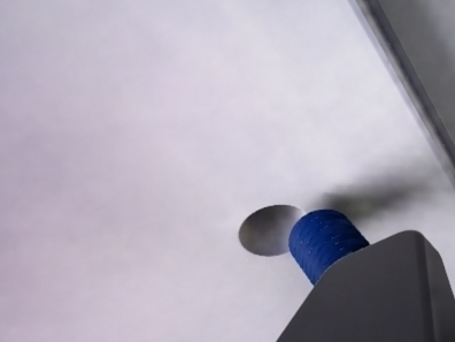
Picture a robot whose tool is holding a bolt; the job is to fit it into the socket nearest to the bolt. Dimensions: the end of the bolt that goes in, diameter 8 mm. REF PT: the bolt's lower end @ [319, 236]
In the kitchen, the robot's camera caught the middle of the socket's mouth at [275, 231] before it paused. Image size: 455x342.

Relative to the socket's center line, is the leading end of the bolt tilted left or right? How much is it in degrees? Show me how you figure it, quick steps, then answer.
Leading end at [319, 236]
10 mm back along its center line: [351, 276]
If it were straight, that would be at [336, 298]
The difference has a component of 18.6 px right
At about 8.81 px/mm, that's 18.6 / 8.81 = 2.1 mm
Its tail end leans asin(2.1 / 10) = 12° that way, so its leading end points left
Final answer: left, 12°
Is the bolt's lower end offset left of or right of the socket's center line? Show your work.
Leading end at [319, 236], socket at [275, 231]
Gap along the axis ≈ 3.7 mm
Pushed straight in, it lands at [313, 215]
Its miss has a component of 40.5 px right
Scale that way ≈ 8.0 px/mm
Offset = 40.5 / 8.0 = 5.1 mm
Final answer: right
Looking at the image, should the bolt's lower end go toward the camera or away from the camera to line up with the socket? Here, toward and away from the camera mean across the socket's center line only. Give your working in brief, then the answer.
Leading end at [319, 236], socket at [275, 231]
Gap along the axis ≈ 3.7 mm
Pushed straight in, it lands at [313, 215]
Its miss has a component of 6.6 px toward the camera
Scale that way ≈ 5.48 px/mm
Offset = 6.6 / 5.48 = 1.2 mm
Final answer: away
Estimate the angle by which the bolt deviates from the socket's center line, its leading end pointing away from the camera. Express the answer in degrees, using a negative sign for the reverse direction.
+15
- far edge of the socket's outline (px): [282, 254]
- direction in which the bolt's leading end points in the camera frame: [-0.45, -0.43, 0.79]
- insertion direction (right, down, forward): [-0.28, -0.69, 0.67]
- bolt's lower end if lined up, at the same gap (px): [280, 253]
